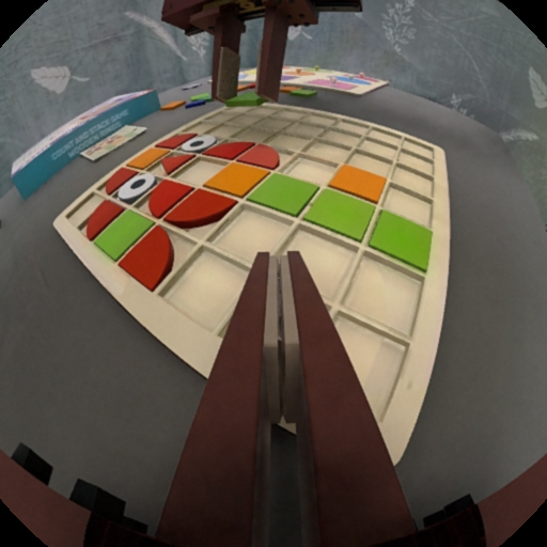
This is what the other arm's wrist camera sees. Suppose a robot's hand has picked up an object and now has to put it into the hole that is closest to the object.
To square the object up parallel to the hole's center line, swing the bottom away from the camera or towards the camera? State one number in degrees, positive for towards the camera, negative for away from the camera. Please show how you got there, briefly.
If it were straight, the object would be seen about 76° from end-on
It's seen about 78° from end-on
Its top leans 78 - 76 = 2° away from the camera, so its bottom points towards the camera
Final answer: -2
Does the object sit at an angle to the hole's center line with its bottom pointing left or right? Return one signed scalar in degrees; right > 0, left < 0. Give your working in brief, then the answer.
Bottom at (252, 101)
10 mm back along its center line: (250, 88)
If it were straight, that would be at (251, 88)
The difference has a component of 1.1 px left
At about 1.5 px/mm, that's 1.1 / 1.5 = 0.7 mm
Its top leans asin(0.7 / 10) = 4° that way, so its bottom points right
Final answer: 4
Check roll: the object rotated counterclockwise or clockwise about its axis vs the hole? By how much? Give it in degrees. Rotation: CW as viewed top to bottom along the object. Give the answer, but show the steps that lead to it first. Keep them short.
Across its bottom, its midline runs from (237, 102) to (268, 101)
Matched to the hole, that would run from (237, 102) to (268, 101)
So it's rolled about 0°
Final answer: 0°
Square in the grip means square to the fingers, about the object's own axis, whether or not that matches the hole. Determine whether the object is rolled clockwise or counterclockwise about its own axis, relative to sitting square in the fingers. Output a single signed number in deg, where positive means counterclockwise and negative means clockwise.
-9
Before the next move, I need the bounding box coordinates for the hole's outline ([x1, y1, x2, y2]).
[229, 125, 279, 142]
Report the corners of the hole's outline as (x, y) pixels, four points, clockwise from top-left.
(229, 137), (251, 125), (279, 129), (259, 142)
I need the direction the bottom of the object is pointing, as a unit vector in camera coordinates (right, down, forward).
[0.11, 0.60, 0.79]
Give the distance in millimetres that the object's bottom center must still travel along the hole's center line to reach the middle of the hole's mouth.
25.1 mm
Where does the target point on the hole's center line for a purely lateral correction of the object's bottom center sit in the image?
(252, 101)
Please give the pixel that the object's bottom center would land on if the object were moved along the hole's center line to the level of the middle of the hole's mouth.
(255, 133)
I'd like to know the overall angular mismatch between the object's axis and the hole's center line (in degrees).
5°
